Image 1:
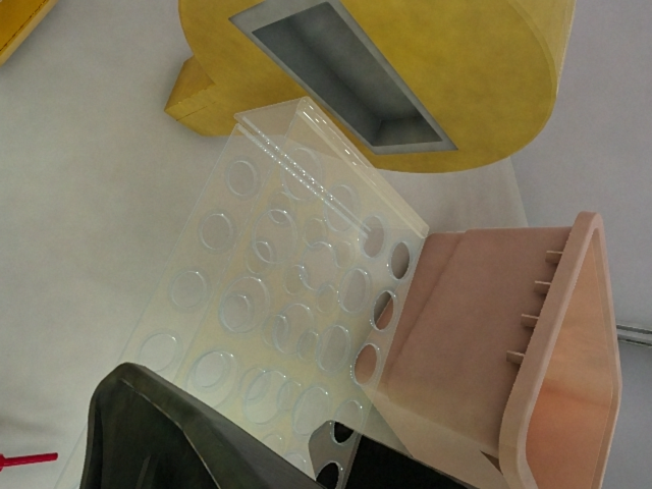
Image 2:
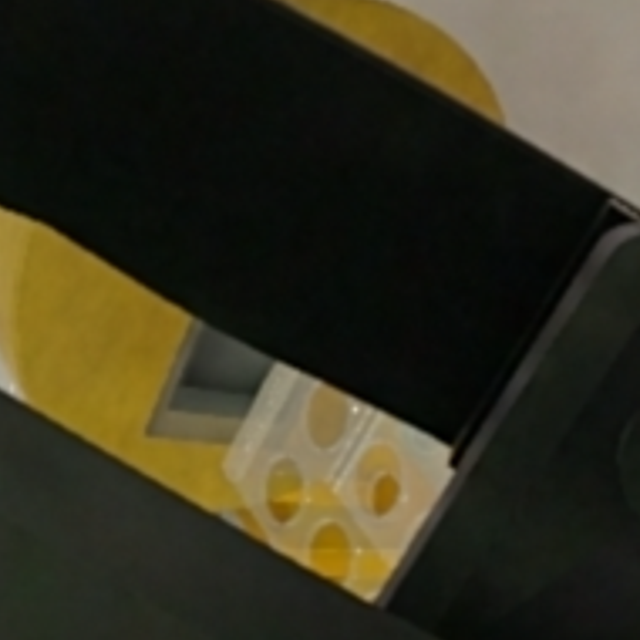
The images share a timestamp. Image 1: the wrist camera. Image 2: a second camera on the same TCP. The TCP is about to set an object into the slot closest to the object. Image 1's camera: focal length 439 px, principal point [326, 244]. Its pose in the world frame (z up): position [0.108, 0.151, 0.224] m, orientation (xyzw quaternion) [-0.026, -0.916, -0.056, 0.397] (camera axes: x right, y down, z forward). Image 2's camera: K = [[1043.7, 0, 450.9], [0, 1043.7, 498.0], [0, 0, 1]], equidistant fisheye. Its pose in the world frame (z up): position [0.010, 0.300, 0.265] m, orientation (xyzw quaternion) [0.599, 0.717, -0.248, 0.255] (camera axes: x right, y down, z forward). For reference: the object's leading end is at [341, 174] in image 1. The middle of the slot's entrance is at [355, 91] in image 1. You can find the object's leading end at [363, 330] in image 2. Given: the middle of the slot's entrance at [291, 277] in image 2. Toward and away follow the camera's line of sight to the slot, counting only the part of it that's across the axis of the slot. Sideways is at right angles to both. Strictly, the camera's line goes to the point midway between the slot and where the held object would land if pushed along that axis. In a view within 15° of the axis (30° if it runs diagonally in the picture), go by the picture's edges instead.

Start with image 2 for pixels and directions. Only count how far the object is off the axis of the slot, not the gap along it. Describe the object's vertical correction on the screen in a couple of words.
Move it down
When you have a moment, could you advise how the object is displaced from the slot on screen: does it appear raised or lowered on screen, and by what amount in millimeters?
Raised, 1.5 mm
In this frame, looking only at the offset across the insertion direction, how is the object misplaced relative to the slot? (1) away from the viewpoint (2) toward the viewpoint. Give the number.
2
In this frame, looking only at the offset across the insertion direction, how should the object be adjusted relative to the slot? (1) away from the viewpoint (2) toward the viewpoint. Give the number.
1
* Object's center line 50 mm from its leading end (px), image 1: [286, 311]
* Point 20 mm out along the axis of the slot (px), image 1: [339, 141]
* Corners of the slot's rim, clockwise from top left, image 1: [250, 31], [327, 0], [443, 141], [373, 146]
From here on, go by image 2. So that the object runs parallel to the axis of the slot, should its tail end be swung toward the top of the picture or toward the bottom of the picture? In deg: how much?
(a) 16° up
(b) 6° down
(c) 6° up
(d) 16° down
c
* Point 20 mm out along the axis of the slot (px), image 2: [338, 318]
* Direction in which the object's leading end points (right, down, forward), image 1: [0.35, -0.89, 0.28]
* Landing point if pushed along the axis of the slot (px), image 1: [366, 94]
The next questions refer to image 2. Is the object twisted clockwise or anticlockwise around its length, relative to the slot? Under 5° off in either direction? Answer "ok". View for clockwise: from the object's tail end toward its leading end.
ok
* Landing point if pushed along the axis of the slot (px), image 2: [286, 264]
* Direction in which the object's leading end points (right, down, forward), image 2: [-0.54, -0.65, 0.53]
